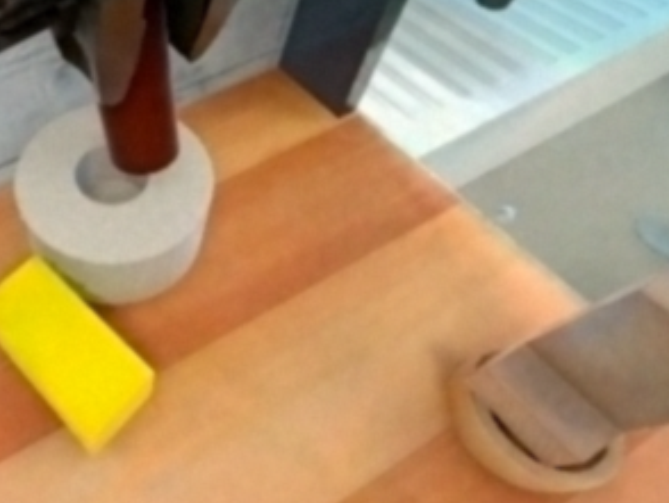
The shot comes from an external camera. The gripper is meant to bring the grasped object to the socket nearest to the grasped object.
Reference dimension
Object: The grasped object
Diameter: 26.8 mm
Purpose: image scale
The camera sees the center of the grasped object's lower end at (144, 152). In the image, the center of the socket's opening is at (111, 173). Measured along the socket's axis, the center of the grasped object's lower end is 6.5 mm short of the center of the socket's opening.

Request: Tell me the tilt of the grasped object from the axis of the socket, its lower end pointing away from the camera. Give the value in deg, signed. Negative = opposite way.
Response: -12
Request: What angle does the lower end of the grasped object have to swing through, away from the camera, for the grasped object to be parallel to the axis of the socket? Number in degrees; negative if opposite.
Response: 12
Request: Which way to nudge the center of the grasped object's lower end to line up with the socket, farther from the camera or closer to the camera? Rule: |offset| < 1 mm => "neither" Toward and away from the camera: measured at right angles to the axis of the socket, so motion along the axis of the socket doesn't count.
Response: closer
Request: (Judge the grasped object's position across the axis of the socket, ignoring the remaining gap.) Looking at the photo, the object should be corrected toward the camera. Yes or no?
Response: Yes
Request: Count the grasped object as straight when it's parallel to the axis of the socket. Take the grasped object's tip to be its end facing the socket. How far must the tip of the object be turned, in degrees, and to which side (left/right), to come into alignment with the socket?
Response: 9 degrees, left
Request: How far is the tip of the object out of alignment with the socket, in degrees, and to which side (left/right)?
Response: 9 degrees, right
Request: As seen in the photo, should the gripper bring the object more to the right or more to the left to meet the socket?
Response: It should bring it more to the left.
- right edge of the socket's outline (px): (149, 173)
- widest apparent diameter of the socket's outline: 75 px
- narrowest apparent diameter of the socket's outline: 60 px
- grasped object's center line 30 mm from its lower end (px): (132, 85)
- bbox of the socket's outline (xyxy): [74, 144, 149, 204]
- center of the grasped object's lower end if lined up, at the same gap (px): (111, 162)
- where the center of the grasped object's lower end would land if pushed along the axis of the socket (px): (144, 162)
